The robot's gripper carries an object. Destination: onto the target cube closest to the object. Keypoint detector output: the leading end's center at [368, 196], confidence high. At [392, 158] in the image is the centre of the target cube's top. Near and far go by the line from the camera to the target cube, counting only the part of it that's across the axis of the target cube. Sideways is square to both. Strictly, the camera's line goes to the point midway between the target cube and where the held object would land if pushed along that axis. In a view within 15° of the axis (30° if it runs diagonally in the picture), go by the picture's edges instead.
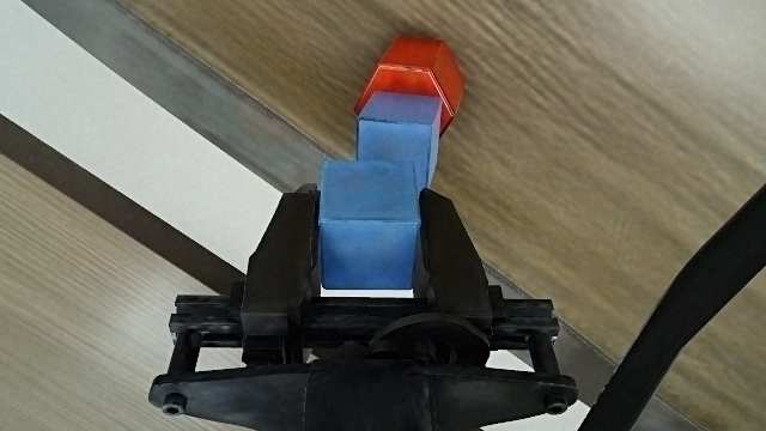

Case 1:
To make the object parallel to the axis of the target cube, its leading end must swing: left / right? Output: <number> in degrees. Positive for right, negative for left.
16
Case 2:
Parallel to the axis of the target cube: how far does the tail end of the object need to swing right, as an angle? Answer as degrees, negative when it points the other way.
-16
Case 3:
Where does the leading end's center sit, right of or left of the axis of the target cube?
left
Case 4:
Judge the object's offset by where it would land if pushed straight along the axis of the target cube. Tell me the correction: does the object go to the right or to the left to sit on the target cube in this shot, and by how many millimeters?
To the right, 2.1 millimeters
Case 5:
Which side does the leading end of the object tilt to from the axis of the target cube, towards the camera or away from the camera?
towards
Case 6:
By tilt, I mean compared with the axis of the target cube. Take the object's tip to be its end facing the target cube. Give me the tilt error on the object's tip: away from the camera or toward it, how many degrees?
Toward the camera, 4°
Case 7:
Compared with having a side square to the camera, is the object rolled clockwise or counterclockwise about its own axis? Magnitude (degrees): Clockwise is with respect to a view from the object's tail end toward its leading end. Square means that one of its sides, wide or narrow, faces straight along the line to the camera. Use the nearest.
clockwise, 2 degrees
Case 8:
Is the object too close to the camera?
No.
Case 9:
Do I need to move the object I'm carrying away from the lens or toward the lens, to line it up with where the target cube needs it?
I need to move it toward the lens.
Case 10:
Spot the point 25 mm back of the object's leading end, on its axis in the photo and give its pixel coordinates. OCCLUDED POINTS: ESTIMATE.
[368, 247]
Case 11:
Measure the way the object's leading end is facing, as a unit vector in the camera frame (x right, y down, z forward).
[-0.03, -0.65, 0.76]
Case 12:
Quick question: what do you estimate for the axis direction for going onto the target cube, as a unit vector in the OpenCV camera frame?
[0.21, -0.51, 0.83]
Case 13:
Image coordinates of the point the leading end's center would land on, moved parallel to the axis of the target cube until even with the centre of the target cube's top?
[384, 161]
